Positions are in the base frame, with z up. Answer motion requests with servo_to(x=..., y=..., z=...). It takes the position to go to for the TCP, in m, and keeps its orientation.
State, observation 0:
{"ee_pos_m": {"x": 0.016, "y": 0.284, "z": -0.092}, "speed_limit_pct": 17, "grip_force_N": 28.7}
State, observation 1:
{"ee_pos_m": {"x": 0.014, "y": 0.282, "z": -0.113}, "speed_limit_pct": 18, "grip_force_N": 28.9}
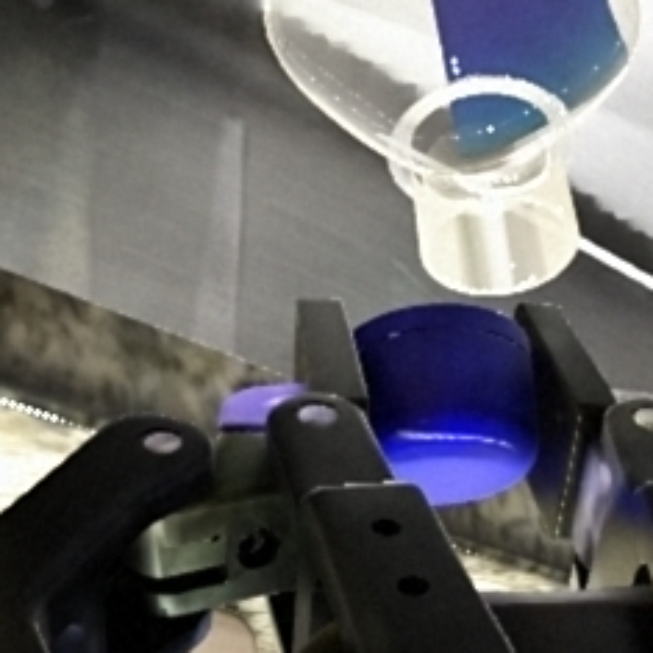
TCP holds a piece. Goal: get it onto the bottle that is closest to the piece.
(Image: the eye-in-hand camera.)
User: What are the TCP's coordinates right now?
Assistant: {"x": 0.014, "y": 0.282, "z": -0.113}
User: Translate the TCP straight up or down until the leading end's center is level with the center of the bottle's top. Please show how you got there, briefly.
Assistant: Now at {"x": 0.014, "y": 0.282, "z": -0.113}
Move by {"x": 0.000, "y": 0.000, "z": -0.015}
x: 0.014 + 0.000 = 0.014
y: 0.282 + 0.000 = 0.282
z: -0.113 - 0.015 = -0.128
Answer: servo_to(x=0.014, y=0.282, z=-0.128)
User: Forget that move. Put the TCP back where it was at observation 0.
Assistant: servo_to(x=0.016, y=0.284, z=-0.092)
